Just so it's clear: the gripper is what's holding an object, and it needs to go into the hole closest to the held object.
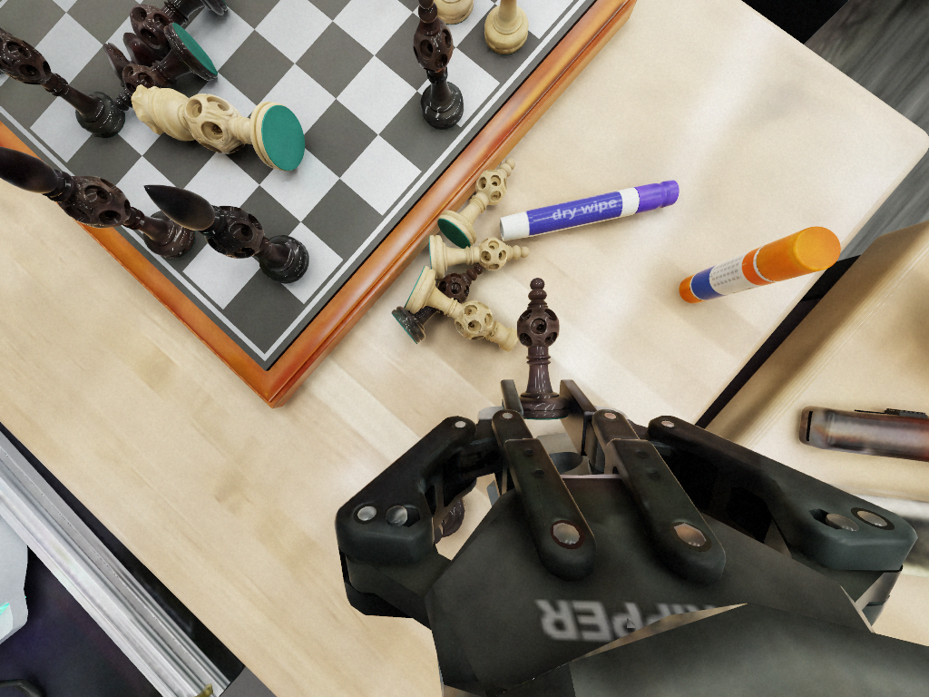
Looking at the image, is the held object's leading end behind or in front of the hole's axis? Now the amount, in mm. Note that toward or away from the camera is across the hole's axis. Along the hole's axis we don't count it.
5.4 mm in front

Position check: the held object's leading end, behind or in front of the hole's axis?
In front

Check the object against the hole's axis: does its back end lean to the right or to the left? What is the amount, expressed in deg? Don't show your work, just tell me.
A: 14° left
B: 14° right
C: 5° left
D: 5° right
B

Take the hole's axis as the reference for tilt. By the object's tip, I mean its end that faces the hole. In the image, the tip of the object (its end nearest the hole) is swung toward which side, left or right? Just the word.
left

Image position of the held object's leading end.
(539, 415)

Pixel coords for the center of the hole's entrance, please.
(553, 463)

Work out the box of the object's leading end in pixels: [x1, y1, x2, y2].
[511, 410, 569, 420]

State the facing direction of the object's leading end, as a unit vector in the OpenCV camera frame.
[0.02, 1.00, -0.04]

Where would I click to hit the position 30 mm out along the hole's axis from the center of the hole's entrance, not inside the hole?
(537, 406)

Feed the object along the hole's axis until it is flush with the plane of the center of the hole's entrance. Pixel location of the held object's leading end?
(555, 467)
